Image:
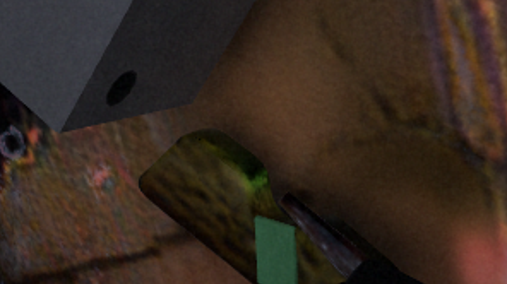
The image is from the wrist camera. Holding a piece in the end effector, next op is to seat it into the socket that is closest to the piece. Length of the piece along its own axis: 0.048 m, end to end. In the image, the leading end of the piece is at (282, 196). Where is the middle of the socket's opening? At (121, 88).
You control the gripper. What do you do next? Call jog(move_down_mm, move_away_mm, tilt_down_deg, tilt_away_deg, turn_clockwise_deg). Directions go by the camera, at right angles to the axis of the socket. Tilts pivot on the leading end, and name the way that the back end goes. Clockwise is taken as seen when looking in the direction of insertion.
jog(4.0, 2.8, -3, -11, 0)

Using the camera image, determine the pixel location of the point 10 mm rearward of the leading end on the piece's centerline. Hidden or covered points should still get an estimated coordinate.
(327, 239)

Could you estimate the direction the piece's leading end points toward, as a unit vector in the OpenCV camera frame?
[-0.72, -0.69, -0.04]

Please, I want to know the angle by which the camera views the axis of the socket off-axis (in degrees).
66

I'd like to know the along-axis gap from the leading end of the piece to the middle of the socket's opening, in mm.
34

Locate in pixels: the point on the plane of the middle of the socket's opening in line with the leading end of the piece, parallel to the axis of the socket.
(132, 65)

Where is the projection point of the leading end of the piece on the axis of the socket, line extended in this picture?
(269, 217)
